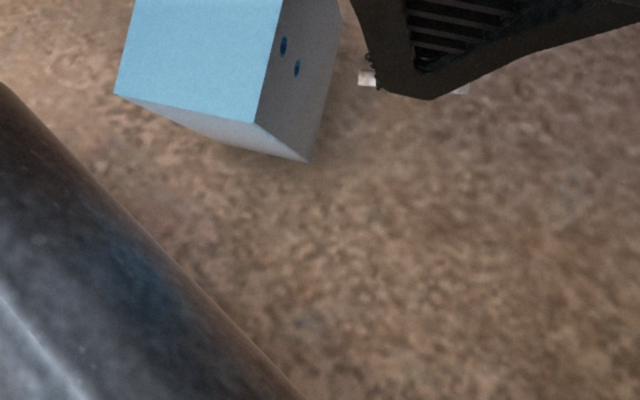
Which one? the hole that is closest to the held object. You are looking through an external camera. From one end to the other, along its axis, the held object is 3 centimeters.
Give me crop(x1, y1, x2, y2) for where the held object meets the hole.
crop(290, 20, 430, 160)
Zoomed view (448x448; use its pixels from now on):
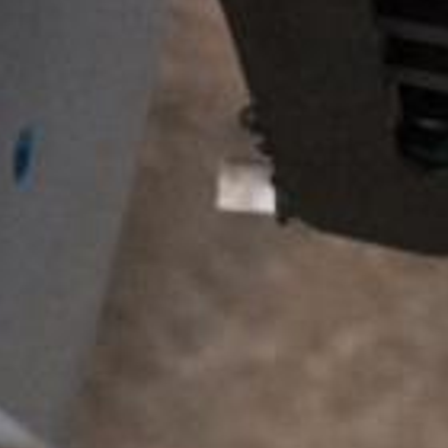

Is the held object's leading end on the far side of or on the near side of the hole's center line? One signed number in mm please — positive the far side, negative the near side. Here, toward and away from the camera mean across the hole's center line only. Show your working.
Leading end at (218, 181), hole at (23, 153)
Gap along the axis ≈ 16.8 mm
Pushed straight in, it lands at (30, 145)
Its miss has a component of 5.9 px to the far side
Scale that way ≈ 2.83 px/mm
Offset = 5.9 / 2.83 = 2.1 mm
Answer: 2.1

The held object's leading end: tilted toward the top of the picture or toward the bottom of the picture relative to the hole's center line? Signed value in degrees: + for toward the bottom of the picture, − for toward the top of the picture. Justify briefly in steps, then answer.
Leading end at (218, 181)
10 mm back along its center line: (335, 191)
If it were straight, that would be at (333, 204)
The difference has a component of 13.1 px toward the top of the picture
At about 12.2 px/mm, that's 13.1 / 12.2 = 1.1 mm
Its tail end leans asin(1.1 / 10) = 6° that way, so its leading end points toward the bottom of the picture
Answer: 6
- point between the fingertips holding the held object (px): (374, 208)
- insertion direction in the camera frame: [-0.96, -0.23, 0.15]
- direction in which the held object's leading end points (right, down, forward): [-0.99, -0.10, 0.08]
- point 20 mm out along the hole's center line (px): (250, 197)
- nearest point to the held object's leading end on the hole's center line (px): (213, 190)
